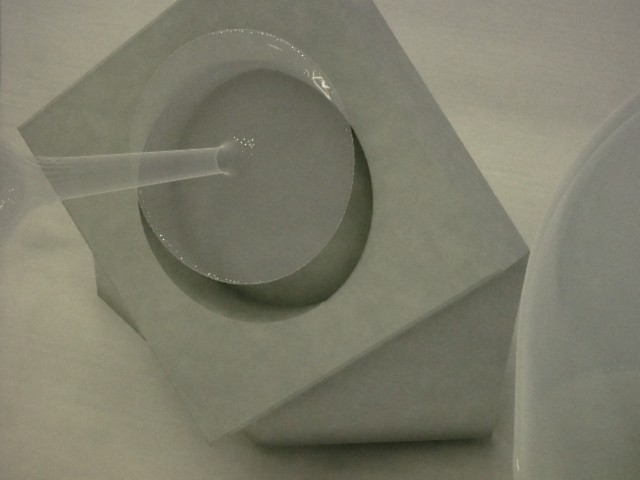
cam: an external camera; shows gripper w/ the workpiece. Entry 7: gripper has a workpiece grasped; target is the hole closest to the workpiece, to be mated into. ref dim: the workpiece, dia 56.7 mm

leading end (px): (239, 158)
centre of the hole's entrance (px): (250, 196)
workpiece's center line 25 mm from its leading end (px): (179, 164)
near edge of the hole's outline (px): (369, 169)
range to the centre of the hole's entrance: 28.4 cm
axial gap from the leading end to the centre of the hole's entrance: 8 mm
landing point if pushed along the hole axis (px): (253, 155)
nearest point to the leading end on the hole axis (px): (236, 200)
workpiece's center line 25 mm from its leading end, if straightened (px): (188, 167)
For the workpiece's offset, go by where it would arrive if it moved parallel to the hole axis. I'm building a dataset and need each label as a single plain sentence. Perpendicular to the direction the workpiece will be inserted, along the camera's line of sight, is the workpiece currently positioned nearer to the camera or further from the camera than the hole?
It is positioned nearer to the camera.
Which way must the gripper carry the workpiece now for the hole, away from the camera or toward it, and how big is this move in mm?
Away from the camera, 3 mm.
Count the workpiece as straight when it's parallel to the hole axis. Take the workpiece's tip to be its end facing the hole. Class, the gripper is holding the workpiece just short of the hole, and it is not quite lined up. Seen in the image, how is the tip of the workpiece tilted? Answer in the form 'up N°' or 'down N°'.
down 2°
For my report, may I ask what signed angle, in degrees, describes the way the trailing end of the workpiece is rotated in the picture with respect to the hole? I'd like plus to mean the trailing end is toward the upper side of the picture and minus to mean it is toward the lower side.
+2°
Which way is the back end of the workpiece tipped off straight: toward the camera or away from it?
The back end is tipped away from the camera.
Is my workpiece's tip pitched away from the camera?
No.
